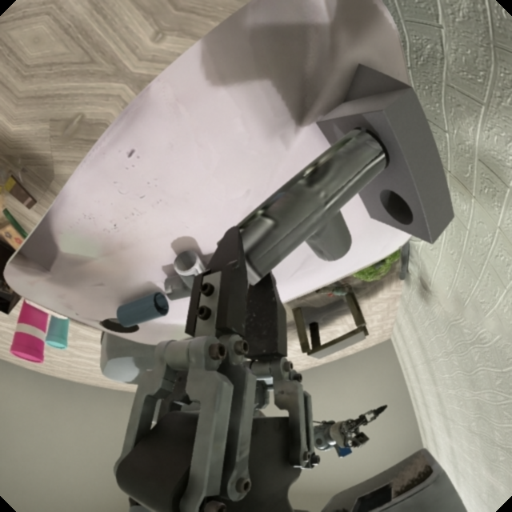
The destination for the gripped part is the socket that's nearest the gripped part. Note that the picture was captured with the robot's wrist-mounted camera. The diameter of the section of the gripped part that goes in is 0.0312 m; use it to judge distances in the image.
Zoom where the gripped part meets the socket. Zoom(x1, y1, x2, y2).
zoom(190, 60, 420, 290)
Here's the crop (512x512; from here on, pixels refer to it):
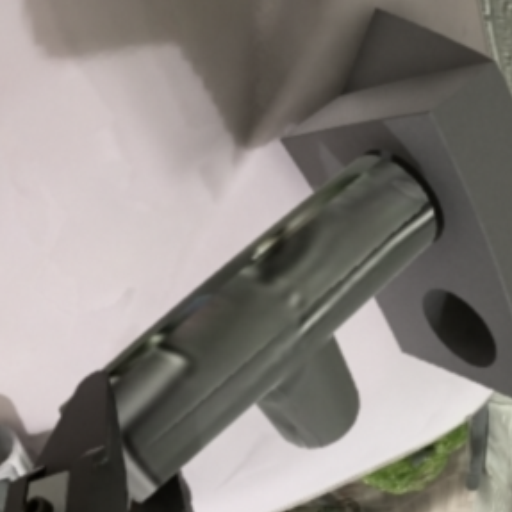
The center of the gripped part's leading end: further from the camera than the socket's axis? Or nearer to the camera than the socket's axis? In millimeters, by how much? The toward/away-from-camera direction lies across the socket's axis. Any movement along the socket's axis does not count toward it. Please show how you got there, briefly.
Leading end at (392, 201), socket at (399, 197)
Gap along the axis ≈ 4.8 mm
Pushed straight in, it lands at (403, 193)
Its miss has a component of 6.0 px nearer to the camera
Scale that way ≈ 1.84 px/mm
Offset = 6.0 / 1.84 = 3.3 mm
Answer: 3.3 mm nearer
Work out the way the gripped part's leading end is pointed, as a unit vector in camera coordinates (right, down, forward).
[0.75, -0.66, -0.03]
